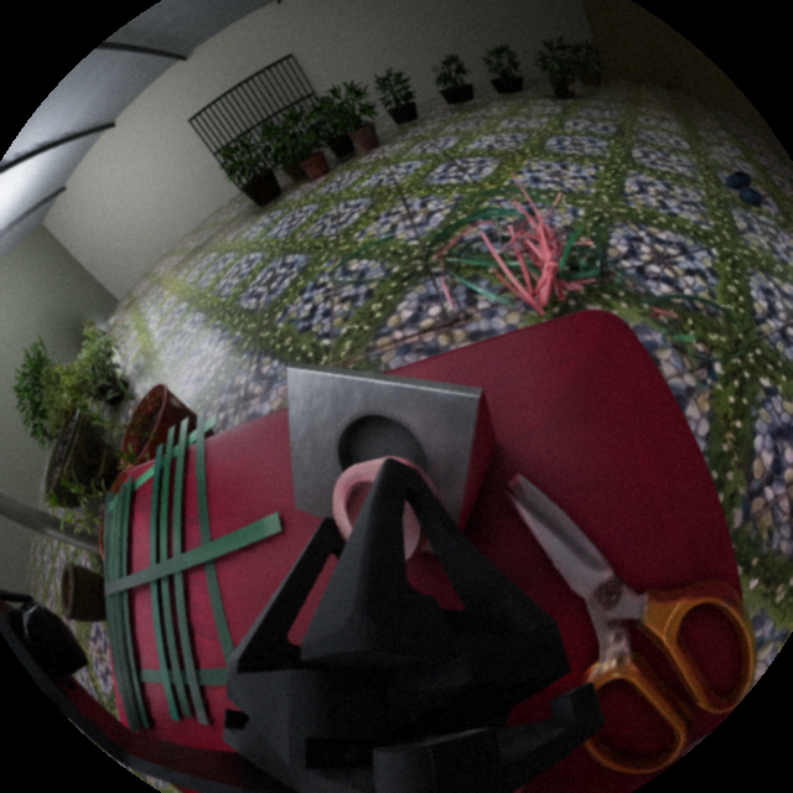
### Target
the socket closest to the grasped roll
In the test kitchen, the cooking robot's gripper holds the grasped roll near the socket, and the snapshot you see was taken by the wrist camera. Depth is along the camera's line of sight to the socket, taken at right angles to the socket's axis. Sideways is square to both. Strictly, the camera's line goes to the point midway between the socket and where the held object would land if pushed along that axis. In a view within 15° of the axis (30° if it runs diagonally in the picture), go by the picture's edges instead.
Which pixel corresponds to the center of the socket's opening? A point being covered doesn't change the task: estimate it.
(380, 461)
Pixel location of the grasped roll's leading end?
(396, 505)
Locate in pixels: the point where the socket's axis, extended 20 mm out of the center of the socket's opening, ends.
(361, 480)
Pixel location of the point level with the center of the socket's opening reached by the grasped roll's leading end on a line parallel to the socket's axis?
(406, 490)
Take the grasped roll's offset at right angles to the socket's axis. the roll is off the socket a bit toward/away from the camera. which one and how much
away, 4 mm
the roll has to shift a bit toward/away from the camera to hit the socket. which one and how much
toward, 4 mm
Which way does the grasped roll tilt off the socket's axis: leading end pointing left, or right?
Right
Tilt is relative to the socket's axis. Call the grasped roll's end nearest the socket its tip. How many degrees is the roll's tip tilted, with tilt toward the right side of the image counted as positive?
19°
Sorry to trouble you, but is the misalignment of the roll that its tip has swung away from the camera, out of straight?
Yes
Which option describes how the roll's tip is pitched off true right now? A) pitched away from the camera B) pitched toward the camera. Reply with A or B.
A
